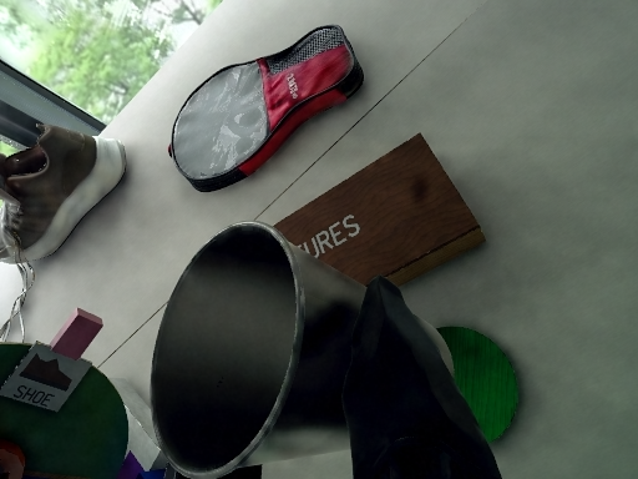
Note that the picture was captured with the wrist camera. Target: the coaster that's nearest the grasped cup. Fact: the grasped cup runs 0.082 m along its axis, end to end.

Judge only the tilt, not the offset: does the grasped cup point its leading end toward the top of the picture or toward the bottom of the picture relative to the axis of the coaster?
Down
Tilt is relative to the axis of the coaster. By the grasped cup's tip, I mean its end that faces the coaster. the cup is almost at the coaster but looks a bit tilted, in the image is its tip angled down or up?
its tip is angled down.
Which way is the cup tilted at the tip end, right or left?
Right
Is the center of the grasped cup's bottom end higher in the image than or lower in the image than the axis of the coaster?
Lower
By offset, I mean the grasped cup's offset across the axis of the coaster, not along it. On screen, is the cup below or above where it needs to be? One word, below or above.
below
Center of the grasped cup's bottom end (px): (399, 374)
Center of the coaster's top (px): (453, 384)
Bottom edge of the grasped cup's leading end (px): (402, 440)
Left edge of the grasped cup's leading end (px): (353, 377)
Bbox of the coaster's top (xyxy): [397, 326, 517, 449]
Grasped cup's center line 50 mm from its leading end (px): (306, 355)
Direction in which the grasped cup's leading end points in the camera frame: [0.68, 0.33, 0.65]
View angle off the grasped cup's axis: 33°
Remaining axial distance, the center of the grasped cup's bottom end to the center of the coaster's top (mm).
Hard to tell when looking along the axis: probably 170 to 205 mm. A side view would help.
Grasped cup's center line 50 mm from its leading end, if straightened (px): (342, 362)
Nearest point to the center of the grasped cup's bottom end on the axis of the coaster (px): (359, 364)
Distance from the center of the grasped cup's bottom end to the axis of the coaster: 16.7 mm
